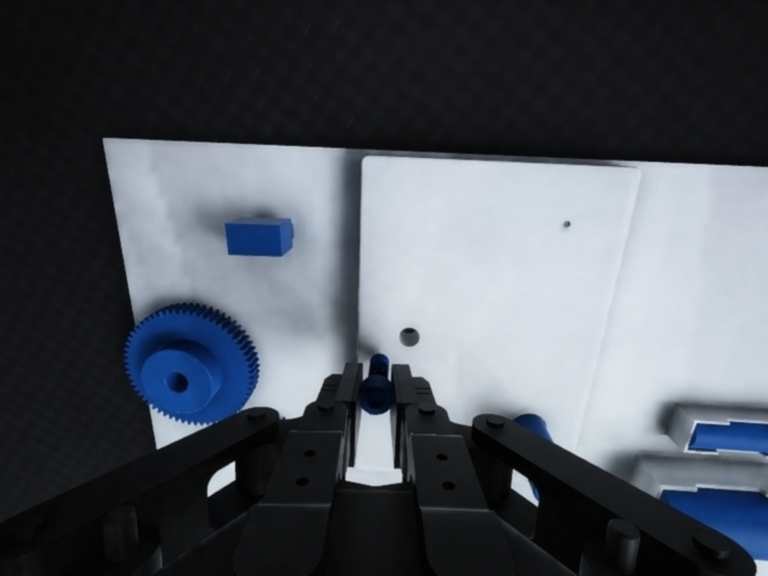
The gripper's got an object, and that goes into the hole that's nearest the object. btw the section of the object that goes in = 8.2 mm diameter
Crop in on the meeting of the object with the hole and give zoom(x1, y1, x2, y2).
zoom(300, 290, 430, 420)
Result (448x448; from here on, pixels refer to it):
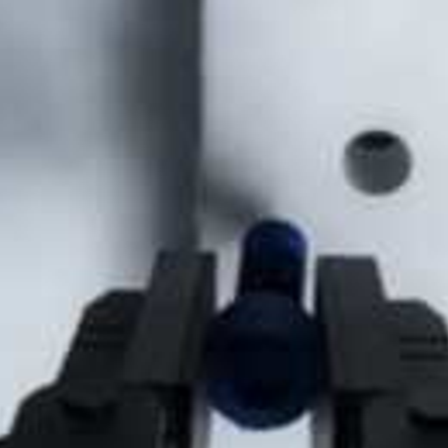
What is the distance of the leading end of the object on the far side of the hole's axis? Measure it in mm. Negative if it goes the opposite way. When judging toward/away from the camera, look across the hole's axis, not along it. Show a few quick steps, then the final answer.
Leading end at (274, 246), hole at (376, 163)
Gap along the axis ≈ 5.3 mm
Pushed straight in, it lands at (277, 226)
Its miss has a component of 69.0 px further from the camera
Scale that way ≈ 6.98 px/mm
Offset = 69.0 / 6.98 = 9.9 mm
Final answer: 9.9
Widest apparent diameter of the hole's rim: 71 px
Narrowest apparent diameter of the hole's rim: 64 px
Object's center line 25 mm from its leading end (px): (262, 364)
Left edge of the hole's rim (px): (340, 161)
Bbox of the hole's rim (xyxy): [340, 130, 411, 195]
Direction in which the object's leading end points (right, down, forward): [0.04, -0.34, 0.94]
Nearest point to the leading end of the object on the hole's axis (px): (376, 181)
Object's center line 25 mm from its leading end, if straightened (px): (260, 359)
